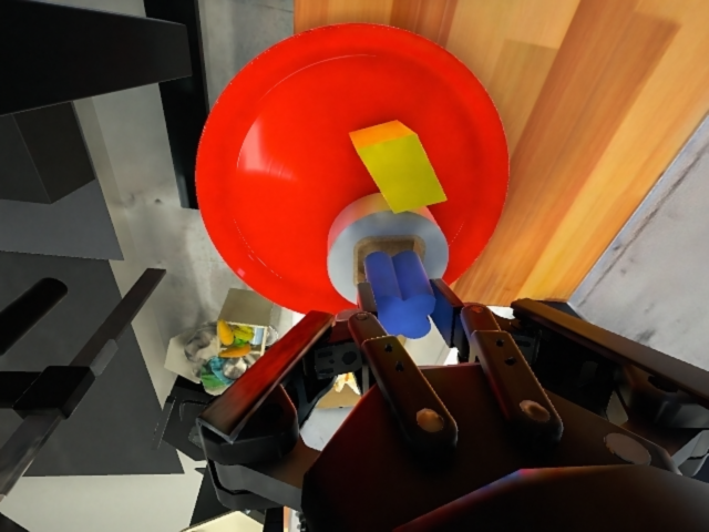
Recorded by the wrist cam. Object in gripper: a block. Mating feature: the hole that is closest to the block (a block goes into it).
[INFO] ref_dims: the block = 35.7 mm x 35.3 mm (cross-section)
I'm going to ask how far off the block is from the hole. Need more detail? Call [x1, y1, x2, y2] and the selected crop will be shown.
[320, 220, 450, 350]
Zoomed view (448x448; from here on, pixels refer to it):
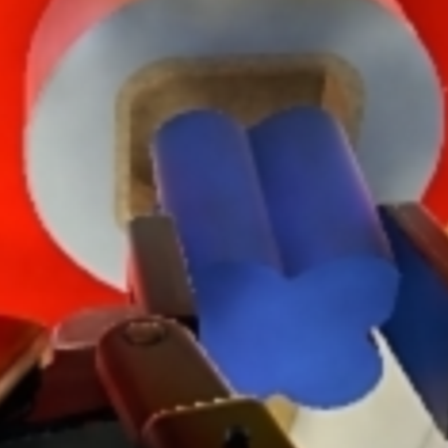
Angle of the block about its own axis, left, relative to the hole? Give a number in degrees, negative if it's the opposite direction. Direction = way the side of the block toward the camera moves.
0
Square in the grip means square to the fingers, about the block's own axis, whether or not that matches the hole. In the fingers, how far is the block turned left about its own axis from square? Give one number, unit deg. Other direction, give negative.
-2
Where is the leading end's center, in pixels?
(243,184)
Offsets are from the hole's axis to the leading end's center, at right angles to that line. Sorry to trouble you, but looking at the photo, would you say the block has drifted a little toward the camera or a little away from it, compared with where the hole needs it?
away
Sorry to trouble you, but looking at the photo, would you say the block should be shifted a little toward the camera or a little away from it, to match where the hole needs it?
toward
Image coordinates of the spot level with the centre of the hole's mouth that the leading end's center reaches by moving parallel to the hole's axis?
(240,173)
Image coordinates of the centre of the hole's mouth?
(235,159)
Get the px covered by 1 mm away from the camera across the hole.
4.2
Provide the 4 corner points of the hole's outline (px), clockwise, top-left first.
(131,69), (356,64), (326,236), (126,243)
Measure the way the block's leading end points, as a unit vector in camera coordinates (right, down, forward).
[-0.06, -0.61, 0.79]
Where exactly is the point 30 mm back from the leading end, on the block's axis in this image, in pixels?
(272,297)
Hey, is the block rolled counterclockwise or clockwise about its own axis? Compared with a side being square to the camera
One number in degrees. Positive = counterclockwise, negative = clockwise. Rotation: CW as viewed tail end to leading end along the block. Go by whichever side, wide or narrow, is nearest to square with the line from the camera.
-16
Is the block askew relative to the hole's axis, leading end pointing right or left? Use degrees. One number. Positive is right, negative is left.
0
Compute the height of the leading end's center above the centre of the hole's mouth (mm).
3.4 mm
